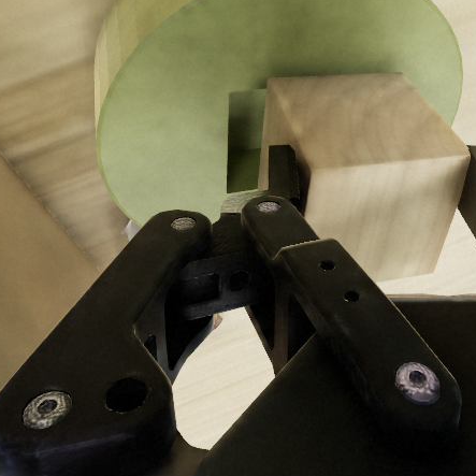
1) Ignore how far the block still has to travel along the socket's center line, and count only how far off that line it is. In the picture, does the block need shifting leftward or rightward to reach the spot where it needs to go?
It needs shifting leftward.

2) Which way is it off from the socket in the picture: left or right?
Right

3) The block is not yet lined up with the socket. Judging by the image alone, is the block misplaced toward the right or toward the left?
Toward the right

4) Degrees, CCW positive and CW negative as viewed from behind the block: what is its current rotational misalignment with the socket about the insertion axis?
-2°

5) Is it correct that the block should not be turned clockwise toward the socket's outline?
Yes

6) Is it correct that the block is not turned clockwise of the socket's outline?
No

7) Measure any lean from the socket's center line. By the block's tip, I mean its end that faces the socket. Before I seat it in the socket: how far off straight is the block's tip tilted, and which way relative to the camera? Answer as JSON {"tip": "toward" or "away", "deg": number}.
{"tip": "away", "deg": 6}

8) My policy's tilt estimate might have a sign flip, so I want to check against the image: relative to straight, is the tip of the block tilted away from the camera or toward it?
The tip is tilted away from the camera.

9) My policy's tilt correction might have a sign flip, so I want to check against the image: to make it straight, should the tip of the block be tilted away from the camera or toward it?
The tip should be tilted toward the camera.

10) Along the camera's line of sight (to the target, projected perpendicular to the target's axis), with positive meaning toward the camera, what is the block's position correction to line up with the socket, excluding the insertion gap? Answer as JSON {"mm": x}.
{"mm": -1.4}

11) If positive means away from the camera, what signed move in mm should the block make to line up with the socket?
+1.4 mm

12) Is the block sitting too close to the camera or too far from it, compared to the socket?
Too close
